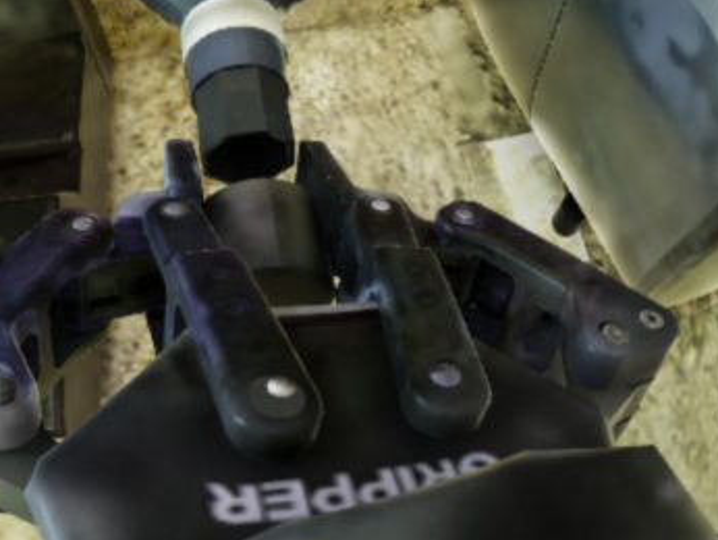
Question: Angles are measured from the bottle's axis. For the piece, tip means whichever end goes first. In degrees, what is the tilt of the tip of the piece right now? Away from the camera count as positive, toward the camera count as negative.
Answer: +11°
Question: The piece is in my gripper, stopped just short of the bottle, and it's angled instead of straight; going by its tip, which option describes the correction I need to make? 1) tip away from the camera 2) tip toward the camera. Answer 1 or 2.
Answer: 2
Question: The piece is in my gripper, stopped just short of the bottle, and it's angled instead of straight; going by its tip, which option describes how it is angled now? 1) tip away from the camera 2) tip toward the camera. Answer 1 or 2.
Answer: 1
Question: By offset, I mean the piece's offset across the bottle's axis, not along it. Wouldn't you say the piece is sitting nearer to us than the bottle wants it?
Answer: No
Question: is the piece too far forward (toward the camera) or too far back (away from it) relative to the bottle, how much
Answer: too far back, 2.4 mm
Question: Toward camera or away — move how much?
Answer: 2.4 mm toward the camera.
